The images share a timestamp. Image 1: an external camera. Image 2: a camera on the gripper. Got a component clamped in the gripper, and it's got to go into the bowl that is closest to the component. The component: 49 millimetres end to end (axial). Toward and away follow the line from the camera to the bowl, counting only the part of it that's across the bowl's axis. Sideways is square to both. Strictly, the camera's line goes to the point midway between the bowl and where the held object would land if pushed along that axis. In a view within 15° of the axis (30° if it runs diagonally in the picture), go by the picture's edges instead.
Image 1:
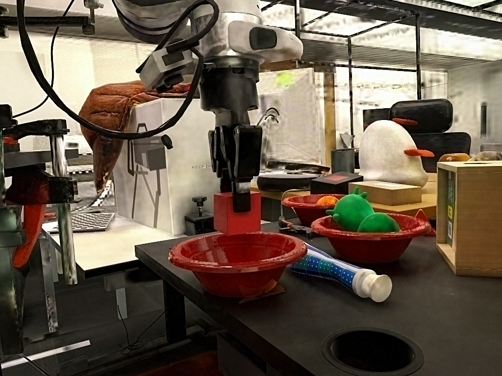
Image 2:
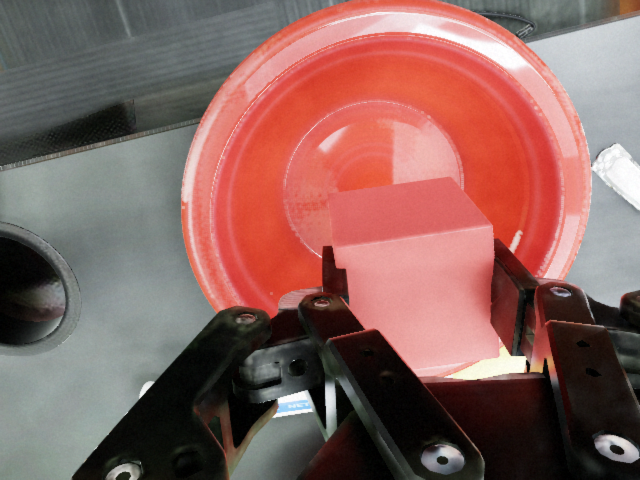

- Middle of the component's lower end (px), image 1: (236, 230)
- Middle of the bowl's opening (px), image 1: (238, 245)
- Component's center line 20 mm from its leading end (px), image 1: (236, 214)
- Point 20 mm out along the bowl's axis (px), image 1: (237, 230)
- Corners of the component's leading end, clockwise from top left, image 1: (213, 229), (245, 224), (261, 231), (227, 236)
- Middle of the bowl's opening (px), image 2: (387, 225)
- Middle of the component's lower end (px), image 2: (396, 240)
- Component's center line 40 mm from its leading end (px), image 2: (415, 288)
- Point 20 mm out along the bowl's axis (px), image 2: (394, 242)
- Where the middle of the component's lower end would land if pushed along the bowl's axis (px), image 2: (388, 223)
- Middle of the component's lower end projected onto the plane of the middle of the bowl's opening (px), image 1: (237, 245)

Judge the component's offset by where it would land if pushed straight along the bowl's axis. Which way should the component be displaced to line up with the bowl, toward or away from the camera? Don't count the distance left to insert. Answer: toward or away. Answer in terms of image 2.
away

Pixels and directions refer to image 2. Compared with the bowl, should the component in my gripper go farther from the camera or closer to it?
It should go farther from the camera.

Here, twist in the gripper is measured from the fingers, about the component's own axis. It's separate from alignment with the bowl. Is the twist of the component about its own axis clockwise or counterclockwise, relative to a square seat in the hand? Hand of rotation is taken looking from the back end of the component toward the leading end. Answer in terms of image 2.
Counterclockwise

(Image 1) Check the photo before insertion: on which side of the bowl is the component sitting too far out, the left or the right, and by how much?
The left, 1.1 mm
